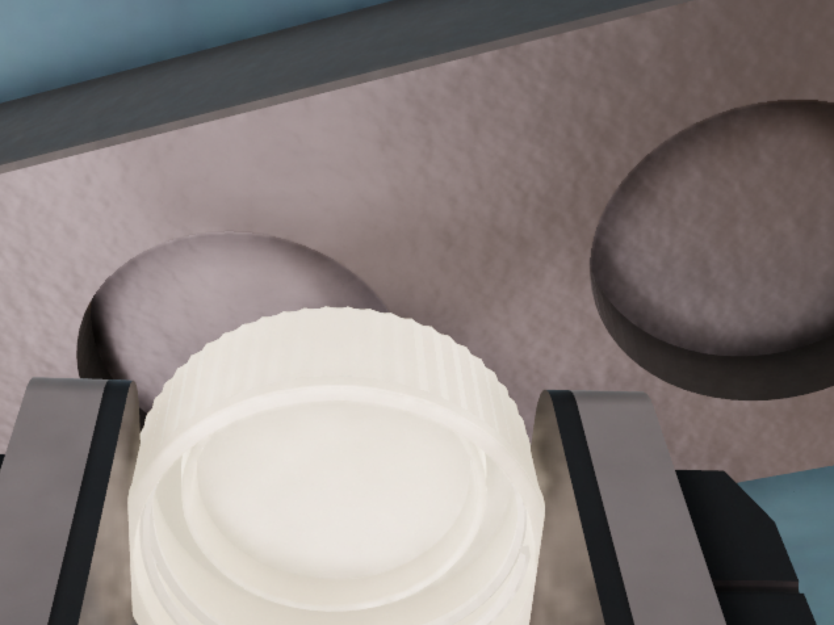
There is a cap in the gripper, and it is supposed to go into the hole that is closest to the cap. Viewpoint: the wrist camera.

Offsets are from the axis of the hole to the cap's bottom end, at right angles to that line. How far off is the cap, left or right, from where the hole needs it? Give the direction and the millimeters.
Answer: 8.5 mm right
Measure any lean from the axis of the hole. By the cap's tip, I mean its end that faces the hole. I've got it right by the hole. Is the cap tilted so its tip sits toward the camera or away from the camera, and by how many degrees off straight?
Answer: Tip away from the camera, 4°
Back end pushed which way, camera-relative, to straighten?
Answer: Away from the camera.
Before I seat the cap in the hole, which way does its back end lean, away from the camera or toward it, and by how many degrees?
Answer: Toward the camera, by 4 degrees.
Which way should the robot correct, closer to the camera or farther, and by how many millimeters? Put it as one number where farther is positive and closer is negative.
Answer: +9.7 mm
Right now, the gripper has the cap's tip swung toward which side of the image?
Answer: Left
